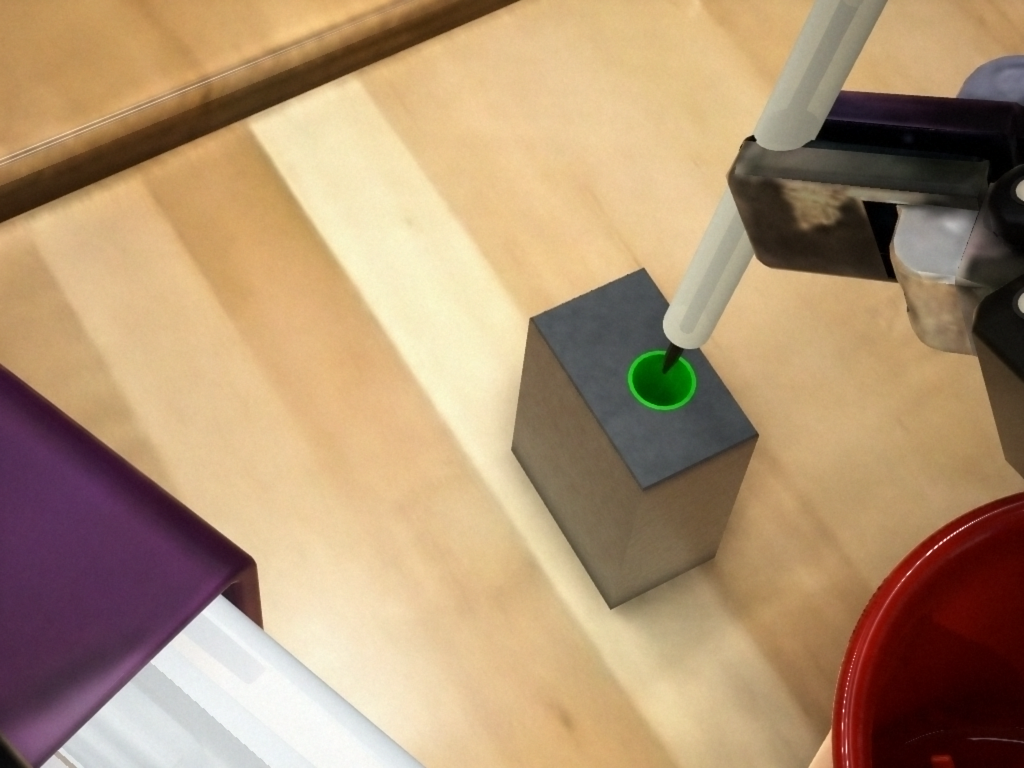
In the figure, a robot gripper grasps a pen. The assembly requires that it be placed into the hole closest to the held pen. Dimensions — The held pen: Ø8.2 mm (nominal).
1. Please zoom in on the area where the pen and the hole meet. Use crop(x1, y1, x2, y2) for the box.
crop(580, 280, 740, 440)
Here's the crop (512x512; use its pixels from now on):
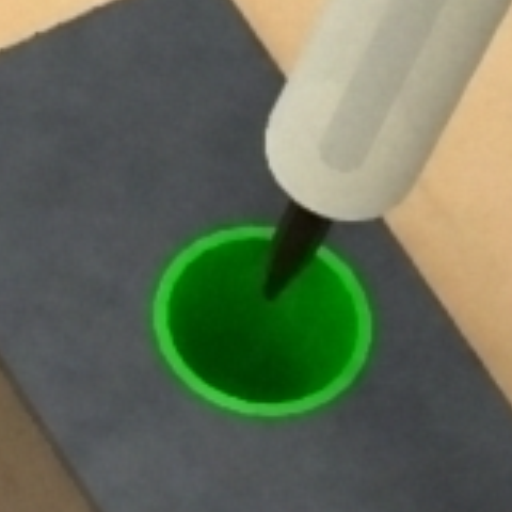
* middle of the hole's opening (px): [262, 320]
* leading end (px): [269, 294]
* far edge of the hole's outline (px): [283, 240]
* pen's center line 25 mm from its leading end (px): [384, 64]
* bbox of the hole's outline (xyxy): [167, 237, 357, 404]
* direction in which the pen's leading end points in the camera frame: [-0.16, 0.45, 0.88]
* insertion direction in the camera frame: [-0.07, 0.50, 0.87]
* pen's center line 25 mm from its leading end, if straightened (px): [335, 44]
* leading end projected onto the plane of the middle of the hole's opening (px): [264, 315]
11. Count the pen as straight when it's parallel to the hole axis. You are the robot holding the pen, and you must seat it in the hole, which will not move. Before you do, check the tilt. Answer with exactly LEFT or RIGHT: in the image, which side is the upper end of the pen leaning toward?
RIGHT
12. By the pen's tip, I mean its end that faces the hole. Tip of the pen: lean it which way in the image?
Right
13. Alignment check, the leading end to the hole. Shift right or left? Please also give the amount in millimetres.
0 mm
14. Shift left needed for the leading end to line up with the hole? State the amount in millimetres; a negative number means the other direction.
0
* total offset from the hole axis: 0 mm
